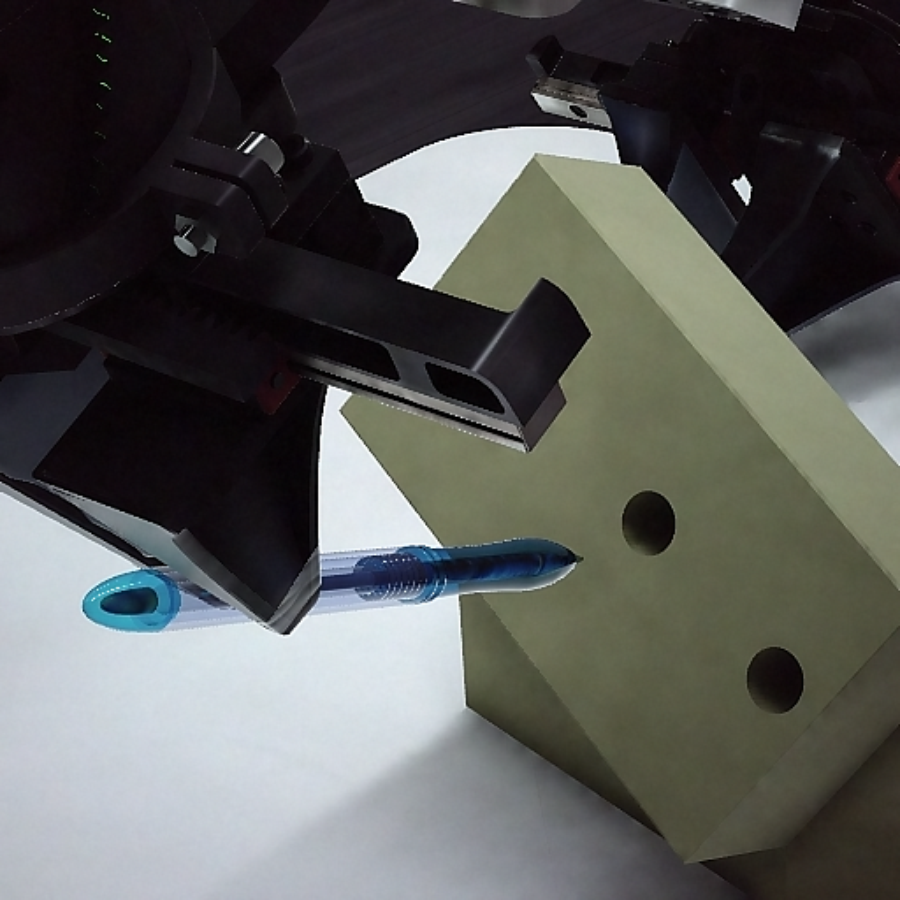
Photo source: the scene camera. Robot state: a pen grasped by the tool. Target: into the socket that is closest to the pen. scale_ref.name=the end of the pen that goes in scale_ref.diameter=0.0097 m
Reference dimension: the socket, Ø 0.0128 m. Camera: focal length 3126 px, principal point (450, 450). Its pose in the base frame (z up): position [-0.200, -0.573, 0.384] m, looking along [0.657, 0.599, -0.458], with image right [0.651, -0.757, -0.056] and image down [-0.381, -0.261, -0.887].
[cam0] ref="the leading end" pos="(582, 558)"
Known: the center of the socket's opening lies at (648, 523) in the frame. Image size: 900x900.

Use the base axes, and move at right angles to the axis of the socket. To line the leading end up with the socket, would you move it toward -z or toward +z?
+z

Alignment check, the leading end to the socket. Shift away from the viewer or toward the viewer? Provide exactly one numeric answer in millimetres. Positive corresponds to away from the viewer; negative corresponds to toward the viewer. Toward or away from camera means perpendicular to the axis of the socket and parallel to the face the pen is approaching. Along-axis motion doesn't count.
-2.4

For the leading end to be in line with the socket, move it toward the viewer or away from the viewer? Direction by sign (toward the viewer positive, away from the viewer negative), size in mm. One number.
2.4

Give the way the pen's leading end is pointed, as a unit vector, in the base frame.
[0.92, 0.06, -0.38]

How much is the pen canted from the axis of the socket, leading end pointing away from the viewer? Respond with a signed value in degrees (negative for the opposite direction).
3

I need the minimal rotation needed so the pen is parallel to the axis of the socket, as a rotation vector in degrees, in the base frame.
[-1, 1, -3]

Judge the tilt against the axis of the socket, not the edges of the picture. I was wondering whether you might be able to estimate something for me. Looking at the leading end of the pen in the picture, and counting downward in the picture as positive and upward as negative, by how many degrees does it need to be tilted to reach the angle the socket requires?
+2°

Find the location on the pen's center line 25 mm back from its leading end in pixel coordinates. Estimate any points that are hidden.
(508, 565)

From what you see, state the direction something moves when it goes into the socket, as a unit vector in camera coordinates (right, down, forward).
[0.62, 0.00, 0.78]

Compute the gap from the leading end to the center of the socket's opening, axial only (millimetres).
18.8

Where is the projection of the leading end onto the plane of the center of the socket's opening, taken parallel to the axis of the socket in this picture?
(639, 556)
